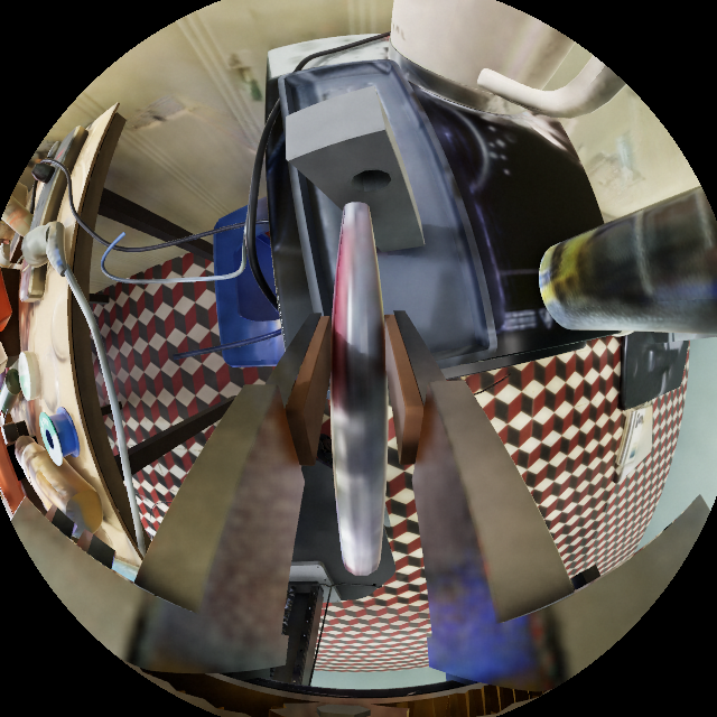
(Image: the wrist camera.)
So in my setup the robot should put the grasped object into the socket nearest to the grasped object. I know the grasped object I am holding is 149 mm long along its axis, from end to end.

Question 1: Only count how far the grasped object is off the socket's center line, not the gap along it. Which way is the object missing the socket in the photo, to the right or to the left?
It's missing it to the left.
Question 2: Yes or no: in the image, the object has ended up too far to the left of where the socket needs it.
Yes
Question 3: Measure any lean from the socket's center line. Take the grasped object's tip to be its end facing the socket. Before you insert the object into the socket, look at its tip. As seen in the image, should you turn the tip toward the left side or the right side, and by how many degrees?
The left side, 6 degrees
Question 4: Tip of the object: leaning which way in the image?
Right
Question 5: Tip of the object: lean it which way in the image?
Left
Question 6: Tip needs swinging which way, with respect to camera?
Away from the camera.
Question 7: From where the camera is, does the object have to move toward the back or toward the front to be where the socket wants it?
front
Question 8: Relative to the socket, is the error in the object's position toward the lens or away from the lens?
Away from the lens
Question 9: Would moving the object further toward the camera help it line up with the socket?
Yes
